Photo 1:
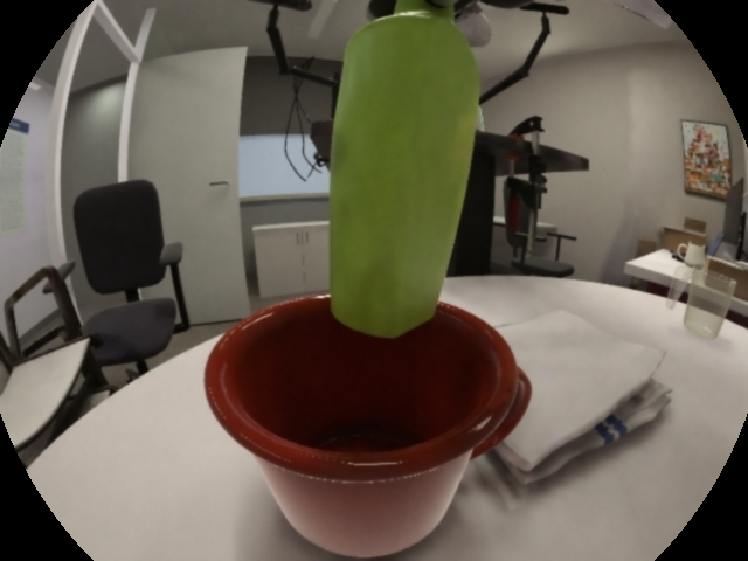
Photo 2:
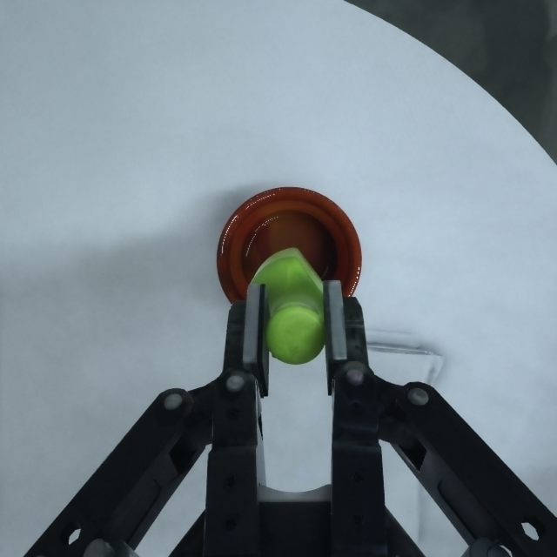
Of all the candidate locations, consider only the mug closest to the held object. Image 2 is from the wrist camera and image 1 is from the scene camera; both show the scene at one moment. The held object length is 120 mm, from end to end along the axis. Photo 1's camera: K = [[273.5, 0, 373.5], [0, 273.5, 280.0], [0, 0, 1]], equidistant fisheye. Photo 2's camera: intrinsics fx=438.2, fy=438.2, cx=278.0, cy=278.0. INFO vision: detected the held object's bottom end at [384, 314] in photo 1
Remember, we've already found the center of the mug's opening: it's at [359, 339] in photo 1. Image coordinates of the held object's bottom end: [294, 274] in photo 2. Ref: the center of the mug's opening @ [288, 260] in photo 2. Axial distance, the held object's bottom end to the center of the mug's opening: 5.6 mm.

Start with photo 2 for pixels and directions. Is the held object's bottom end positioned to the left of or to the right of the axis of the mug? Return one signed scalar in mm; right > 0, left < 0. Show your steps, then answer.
Leading end at [294, 274], mug at [288, 260]
Gap along the axis ≈ 5.6 mm
Pushed straight in, it lands at [294, 274]
Its miss has a component of 6.1 px right
Scale that way ≈ 1.6 px/mm
Offset = 6.1 / 1.6 = 3.8 mm
Final answer: 3.8
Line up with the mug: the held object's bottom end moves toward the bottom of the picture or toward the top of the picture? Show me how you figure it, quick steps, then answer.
Leading end at [294, 274], mug at [288, 260]
Gap along the axis ≈ 5.6 mm
Pushed straight in, it lands at [294, 274]
Its miss has a component of 13.7 px toward the bottom of the picture
Scale that way ≈ 1.6 px/mm
Offset = 13.7 / 1.6 = 8.6 mm
Final answer: Up
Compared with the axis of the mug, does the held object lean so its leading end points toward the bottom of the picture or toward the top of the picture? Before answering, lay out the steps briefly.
Leading end at [294, 274]
50 mm back along its center line: [294, 291]
If it were straight, that would be at [295, 279]
The difference has a component of 12.4 px toward the bottom of the picture
At about 2.0 px/mm, that's 12.4 / 2.0 = 6.2 mm
Its rear end leans asin(6.2 / 50) = 7° that way, so its leading end points toward the top of the picture
Final answer: Up
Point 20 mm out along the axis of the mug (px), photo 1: [358, 274]
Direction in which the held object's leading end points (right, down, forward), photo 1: [-0.13, 0.96, 0.27]
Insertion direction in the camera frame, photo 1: [0.00, 0.96, 0.29]
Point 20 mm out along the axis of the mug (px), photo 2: [288, 261]
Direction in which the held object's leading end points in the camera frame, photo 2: [0.04, -0.18, 0.98]
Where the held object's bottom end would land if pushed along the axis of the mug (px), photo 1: [384, 331]
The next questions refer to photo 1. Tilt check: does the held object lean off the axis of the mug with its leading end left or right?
Left
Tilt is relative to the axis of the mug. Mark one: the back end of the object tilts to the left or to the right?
right
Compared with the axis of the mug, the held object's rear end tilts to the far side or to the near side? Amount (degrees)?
1 degree to the far side
